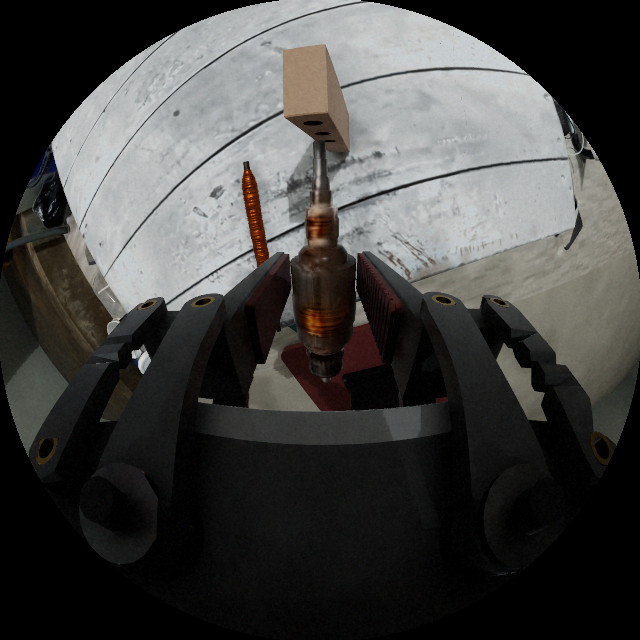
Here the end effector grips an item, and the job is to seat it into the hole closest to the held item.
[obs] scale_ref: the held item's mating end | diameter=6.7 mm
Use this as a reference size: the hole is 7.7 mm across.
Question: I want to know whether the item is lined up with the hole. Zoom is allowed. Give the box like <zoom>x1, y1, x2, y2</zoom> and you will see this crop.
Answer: <zoom>260, 120, 360, 220</zoom>
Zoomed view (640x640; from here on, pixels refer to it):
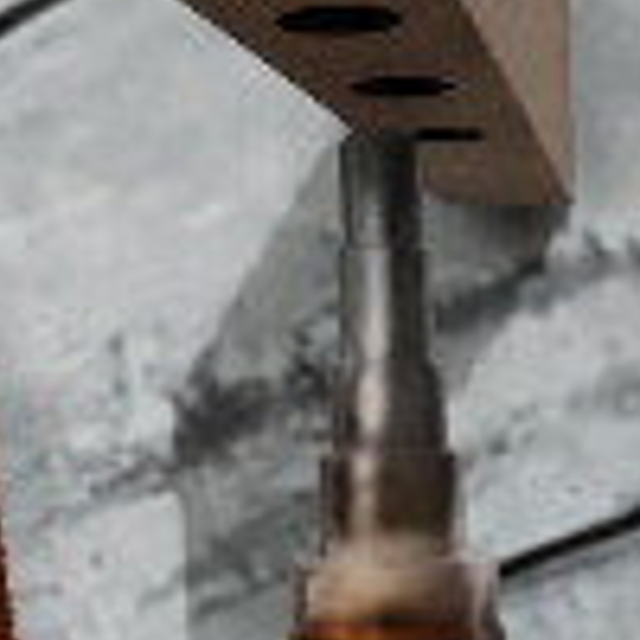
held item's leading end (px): (379, 136)
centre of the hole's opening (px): (401, 87)
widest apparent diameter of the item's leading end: 83 px
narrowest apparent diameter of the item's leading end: 15 px
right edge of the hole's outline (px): (454, 86)
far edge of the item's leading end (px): (379, 143)
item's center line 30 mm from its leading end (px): (392, 525)
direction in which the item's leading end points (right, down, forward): [-0.03, -0.83, -0.56]
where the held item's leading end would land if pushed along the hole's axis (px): (377, 75)

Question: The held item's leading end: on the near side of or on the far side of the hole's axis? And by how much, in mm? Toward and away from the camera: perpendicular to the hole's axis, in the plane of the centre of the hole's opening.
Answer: Hard to tell from this view: somewhere between 7 mm to the near side and 3 mm to the far side. A closer look or another angle would help.

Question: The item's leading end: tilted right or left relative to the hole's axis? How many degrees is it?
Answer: left, 0.4°
